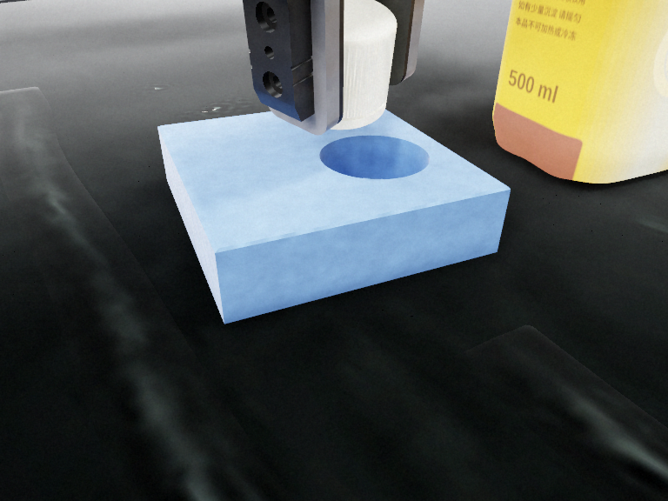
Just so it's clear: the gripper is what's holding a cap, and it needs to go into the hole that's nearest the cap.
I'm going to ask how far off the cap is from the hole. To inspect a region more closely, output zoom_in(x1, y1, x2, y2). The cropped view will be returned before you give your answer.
zoom_in(120, 0, 460, 340)
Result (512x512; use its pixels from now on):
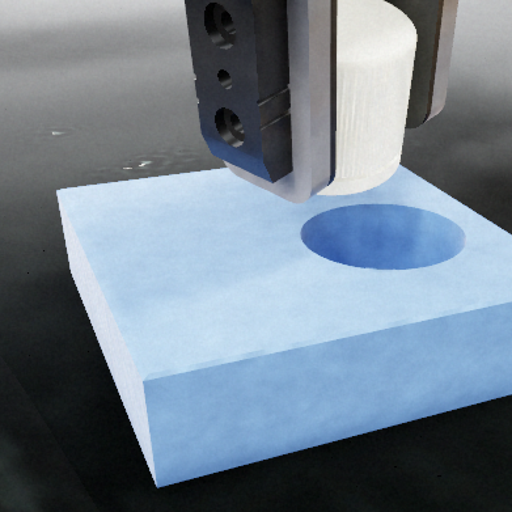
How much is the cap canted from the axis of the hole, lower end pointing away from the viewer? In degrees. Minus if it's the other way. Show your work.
Lower end at (325, 151)
10 mm back along its center line: (328, 104)
If it were straight, that would be at (326, 99)
The difference has a component of 3.6 px toward the viewer
At about 1.39 px/mm, that's 3.6 / 1.39 = 2.6 mm
Its rear end leans asin(2.6 / 10) = 15° that way, so its lower end points away from the viewer
=> 15
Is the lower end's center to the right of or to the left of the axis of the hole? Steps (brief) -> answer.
Lower end at (325, 151), hole at (383, 234)
Gap along the axis ≈ 13.1 mm
Pushed straight in, it lands at (325, 215)
Its miss has a component of 58.6 px to the left
Scale that way ≈ 5.01 px/mm
Offset = 58.6 / 5.01 = 11.7 mm
=> left
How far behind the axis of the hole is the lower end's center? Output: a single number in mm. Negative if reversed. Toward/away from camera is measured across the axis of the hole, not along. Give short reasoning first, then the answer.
Lower end at (325, 151), hole at (383, 234)
Gap along the axis ≈ 13.1 mm
Pushed straight in, it lands at (325, 215)
Its miss has a component of 16.9 px away from the viewer
Scale that way ≈ 1.94 px/mm
Offset = 16.9 / 1.94 = 8.7 mm
=> 8.7
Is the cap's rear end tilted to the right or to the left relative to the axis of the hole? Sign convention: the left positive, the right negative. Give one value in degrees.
-3
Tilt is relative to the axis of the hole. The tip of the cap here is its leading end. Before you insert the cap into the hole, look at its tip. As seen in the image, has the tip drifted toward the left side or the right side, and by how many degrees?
The left side, 3 degrees
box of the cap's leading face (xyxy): [251, 112, 400, 195]
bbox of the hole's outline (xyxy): [300, 203, 466, 269]
